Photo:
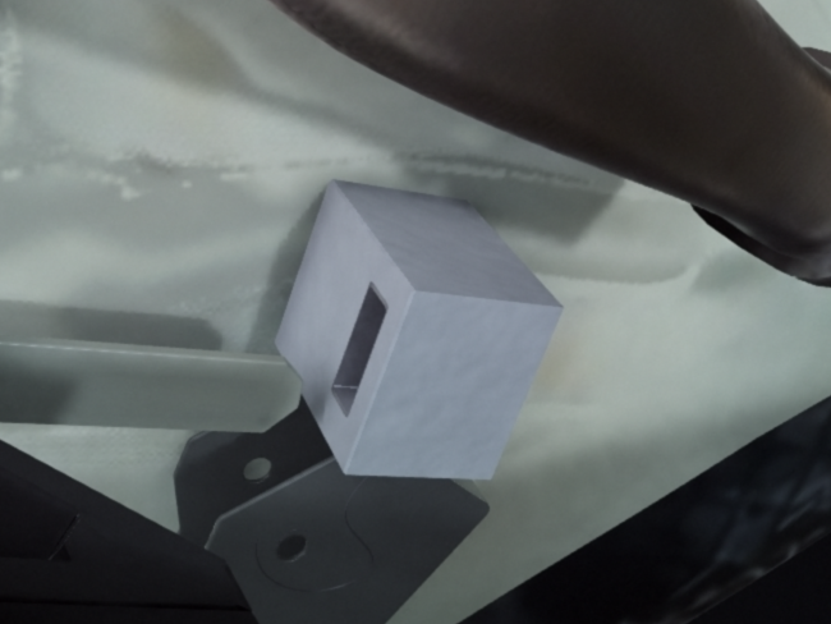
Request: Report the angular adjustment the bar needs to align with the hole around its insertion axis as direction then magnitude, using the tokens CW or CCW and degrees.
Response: CCW 4
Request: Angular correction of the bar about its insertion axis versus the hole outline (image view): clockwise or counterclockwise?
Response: counterclockwise
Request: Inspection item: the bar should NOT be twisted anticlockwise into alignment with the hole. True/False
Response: False
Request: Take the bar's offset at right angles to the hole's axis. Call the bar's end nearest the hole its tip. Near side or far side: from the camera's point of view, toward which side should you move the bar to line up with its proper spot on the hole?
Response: Near side
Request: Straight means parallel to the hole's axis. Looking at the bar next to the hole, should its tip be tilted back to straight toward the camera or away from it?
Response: Its tip should be tilted back toward the camera.
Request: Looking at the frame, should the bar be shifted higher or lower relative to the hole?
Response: Higher
